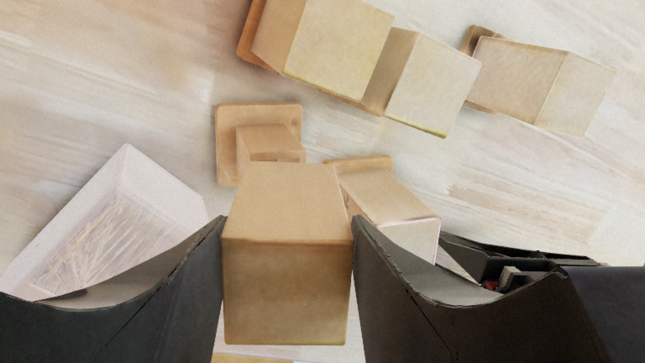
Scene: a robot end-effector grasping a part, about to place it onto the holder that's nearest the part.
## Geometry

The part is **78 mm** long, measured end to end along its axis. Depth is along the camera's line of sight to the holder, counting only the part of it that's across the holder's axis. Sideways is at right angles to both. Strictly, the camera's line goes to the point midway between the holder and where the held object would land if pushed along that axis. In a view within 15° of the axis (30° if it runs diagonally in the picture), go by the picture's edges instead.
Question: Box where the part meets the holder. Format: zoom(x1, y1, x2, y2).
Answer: zoom(200, 100, 410, 310)
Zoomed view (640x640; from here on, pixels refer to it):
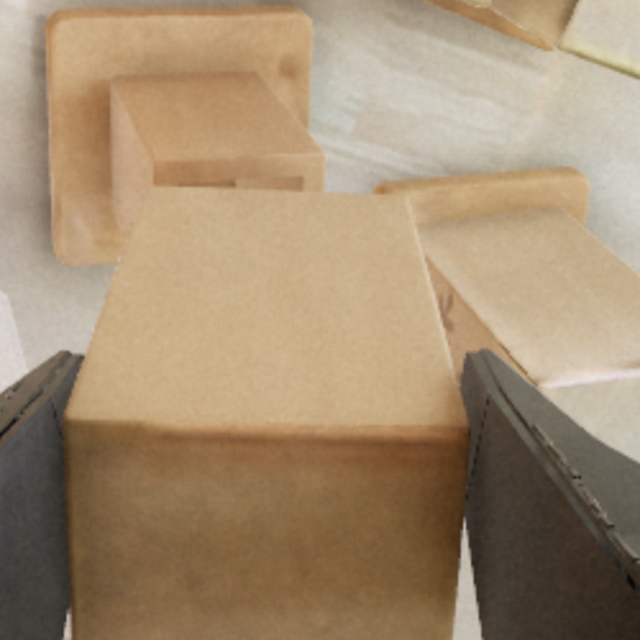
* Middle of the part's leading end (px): [274, 312]
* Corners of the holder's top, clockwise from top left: [152, 160], [329, 150], [320, 306], [152, 321]
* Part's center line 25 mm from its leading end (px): [272, 379]
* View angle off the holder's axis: 27°
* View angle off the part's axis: 23°
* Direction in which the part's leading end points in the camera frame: [-0.06, -0.35, 0.93]
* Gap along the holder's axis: 2.5 cm
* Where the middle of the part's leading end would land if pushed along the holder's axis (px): [239, 250]

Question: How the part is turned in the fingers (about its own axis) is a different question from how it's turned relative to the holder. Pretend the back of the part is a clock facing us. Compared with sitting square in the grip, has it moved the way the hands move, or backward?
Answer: It has moved the way the hands move, 2°.

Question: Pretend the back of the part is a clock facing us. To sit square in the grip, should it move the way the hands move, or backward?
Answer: It should move backward, 2°.

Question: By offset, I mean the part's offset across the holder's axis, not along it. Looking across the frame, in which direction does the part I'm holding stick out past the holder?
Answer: To the left.

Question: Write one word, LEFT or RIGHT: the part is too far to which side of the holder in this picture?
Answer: LEFT

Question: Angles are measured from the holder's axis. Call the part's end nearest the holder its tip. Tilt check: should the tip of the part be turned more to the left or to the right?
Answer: left

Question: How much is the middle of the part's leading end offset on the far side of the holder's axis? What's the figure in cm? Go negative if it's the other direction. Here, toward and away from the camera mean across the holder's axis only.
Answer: 0.2

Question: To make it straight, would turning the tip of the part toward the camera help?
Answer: Yes

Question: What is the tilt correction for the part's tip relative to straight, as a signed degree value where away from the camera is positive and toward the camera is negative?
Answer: -11°
